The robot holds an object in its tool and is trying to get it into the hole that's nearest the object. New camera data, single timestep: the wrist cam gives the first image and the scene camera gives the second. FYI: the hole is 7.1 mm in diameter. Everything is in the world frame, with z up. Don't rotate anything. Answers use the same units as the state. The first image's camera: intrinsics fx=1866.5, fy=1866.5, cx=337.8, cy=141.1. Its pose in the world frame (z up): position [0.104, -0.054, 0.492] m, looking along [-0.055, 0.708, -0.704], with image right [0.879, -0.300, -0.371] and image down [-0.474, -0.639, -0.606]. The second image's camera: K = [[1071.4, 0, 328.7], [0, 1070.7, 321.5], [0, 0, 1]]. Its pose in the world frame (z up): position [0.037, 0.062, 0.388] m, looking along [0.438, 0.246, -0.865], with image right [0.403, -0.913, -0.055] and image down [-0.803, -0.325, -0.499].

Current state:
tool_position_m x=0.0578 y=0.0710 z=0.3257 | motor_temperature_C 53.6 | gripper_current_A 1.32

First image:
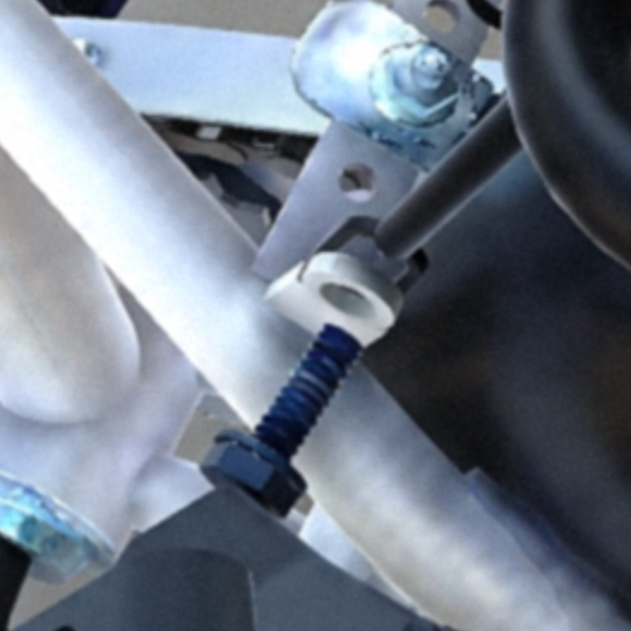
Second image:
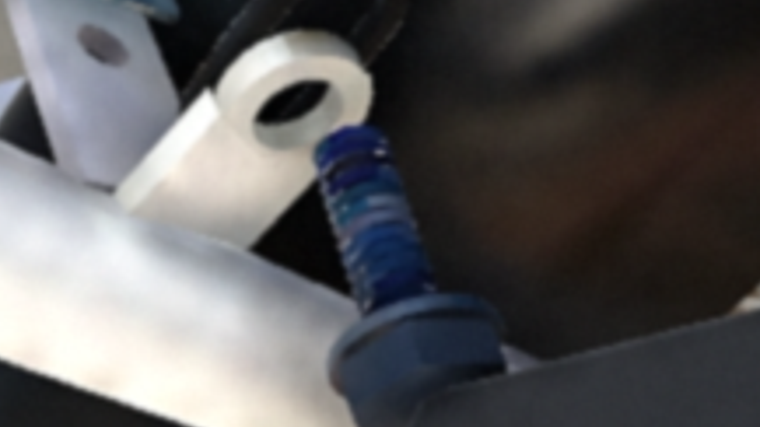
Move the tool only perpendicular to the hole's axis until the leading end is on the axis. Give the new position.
x=0.0563 y=0.0725 z=0.3253
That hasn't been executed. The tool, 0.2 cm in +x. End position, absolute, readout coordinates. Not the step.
x=0.0598 y=0.0710 z=0.3257
